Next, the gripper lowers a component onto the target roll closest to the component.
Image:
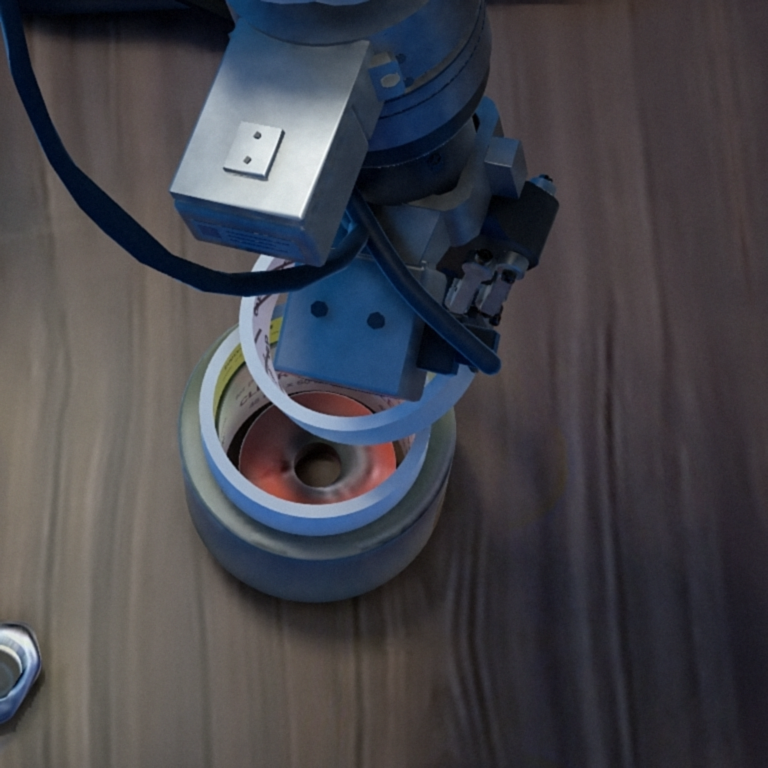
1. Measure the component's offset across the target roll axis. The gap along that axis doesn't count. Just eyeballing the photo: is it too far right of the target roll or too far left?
It's too far right.
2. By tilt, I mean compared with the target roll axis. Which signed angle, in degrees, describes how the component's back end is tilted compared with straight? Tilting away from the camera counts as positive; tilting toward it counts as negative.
-5°
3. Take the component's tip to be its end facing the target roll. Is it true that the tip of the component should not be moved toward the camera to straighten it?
No
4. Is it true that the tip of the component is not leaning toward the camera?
Yes
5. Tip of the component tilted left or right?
Right
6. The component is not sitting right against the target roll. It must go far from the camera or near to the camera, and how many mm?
Near to the camera, by 26.3 mm.
